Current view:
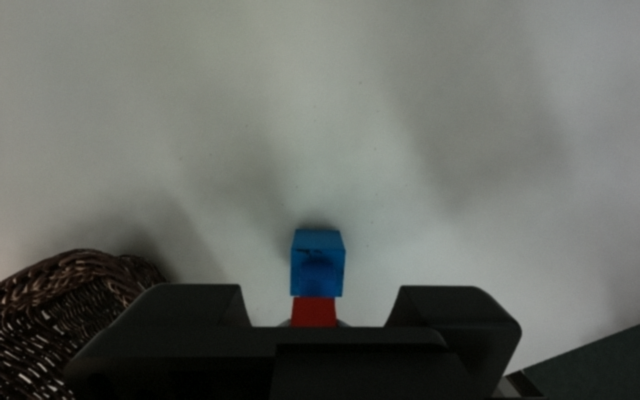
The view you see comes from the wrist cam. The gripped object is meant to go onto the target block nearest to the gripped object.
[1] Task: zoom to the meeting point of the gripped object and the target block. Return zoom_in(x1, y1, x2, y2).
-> zoom_in(260, 250, 360, 350)
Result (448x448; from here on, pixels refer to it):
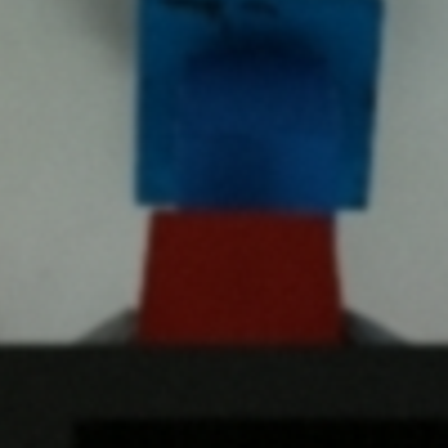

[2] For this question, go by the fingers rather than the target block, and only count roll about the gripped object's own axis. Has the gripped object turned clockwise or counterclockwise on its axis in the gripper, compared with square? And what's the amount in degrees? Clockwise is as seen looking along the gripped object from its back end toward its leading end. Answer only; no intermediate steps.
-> Clockwise, 2°

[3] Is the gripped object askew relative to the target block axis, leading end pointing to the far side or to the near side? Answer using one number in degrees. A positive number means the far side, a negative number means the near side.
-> -4

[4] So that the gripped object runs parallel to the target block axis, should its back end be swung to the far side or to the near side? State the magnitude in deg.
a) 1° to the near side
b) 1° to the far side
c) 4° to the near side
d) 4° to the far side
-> c

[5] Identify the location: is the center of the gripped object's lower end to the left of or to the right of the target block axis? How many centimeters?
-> Left, 0.34 cm
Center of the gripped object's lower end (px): [236, 283]
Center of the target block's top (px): [256, 209]
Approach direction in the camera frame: [-0.02, -0.23, 0.97]
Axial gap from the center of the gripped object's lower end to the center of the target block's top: 1.84 cm
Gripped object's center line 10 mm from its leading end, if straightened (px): [236, 332]
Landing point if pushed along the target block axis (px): [238, 207]
